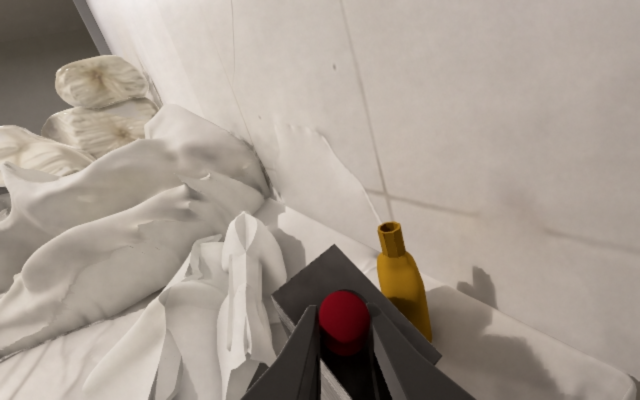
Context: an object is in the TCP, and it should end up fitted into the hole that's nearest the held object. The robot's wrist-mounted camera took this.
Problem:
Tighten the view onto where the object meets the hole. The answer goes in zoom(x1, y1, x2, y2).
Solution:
zoom(250, 260, 390, 400)
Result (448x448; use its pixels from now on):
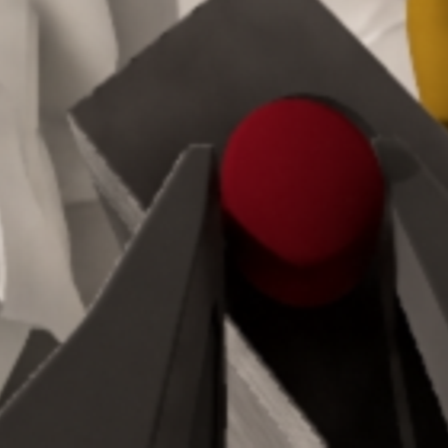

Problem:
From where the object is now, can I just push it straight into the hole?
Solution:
No. Shift the object 2.2 mm right and 5.4 mm toward the top of the picture. Then guide it straight in.
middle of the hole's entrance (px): [311, 176]
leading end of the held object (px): [297, 219]
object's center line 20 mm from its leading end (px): [317, 186]
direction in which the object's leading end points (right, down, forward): [-0.03, 0.52, 0.85]
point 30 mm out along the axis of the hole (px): [347, 103]
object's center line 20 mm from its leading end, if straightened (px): [318, 180]
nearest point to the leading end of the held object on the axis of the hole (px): [314, 170]
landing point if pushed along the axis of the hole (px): [294, 224]
